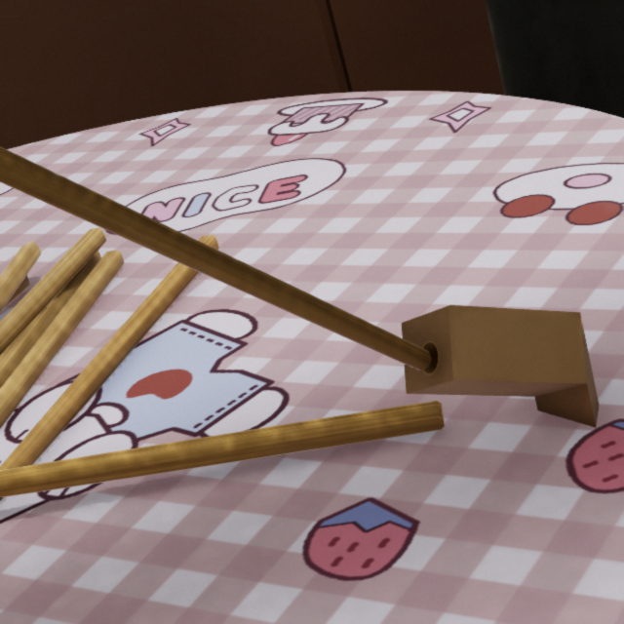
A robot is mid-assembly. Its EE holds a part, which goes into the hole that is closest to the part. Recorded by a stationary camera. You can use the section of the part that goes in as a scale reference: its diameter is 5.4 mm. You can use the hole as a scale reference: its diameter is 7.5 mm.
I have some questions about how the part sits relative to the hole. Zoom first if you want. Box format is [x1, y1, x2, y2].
[330, 280, 480, 430]
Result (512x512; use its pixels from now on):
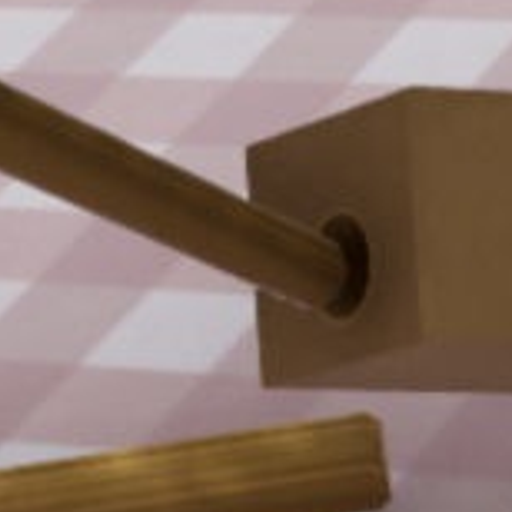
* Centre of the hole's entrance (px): x=340, y=266
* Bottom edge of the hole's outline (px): x=338, y=320
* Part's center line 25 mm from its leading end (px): x=57, y=153
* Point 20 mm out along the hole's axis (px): x=96, y=257
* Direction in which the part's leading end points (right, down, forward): [0.78, 0.36, 0.52]
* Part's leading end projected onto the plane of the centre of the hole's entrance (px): x=352, y=280
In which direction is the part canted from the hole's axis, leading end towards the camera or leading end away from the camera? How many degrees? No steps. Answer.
Away, 5°
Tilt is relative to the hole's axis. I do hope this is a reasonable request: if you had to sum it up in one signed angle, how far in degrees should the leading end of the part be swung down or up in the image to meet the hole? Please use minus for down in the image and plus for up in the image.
+18°
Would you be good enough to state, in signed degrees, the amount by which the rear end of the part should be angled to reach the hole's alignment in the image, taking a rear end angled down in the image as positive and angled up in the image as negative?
+18°
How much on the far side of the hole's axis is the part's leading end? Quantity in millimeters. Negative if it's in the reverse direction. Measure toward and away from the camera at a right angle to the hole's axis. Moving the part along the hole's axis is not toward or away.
-1.6
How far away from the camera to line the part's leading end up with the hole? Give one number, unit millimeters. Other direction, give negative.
1.6
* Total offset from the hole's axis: 1.9 mm
